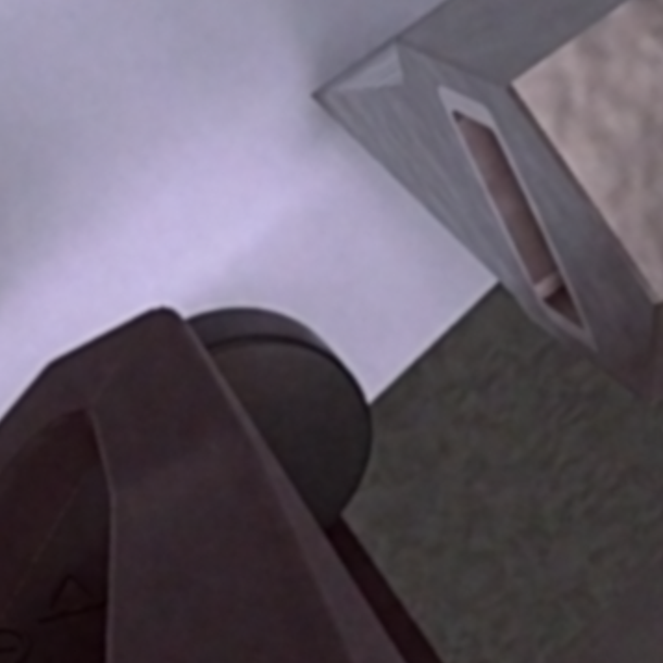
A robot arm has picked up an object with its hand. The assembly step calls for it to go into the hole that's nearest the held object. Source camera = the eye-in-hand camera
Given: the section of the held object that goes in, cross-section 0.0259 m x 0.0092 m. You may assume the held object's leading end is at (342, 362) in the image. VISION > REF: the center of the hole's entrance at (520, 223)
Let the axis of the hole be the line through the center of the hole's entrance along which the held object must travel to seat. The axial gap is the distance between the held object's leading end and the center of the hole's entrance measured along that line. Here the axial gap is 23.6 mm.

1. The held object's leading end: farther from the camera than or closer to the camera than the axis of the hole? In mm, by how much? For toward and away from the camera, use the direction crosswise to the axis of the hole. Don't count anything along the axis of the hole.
5.6 mm closer
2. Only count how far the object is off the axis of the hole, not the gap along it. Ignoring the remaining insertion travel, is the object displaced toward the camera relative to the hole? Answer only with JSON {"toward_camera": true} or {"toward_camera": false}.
{"toward_camera": true}
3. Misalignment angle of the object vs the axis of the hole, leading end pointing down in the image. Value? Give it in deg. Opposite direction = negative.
-1
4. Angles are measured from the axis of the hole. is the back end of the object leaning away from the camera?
yes
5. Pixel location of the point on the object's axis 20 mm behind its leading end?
(177, 483)
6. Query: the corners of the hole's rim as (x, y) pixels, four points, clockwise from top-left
(447, 105), (496, 130), (590, 335), (540, 300)
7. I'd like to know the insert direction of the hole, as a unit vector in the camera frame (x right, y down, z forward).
[0.82, -0.58, 0.02]
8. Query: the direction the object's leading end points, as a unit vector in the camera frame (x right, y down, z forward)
[0.81, -0.59, -0.03]
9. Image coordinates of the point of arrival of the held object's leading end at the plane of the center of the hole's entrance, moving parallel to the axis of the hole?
(539, 222)
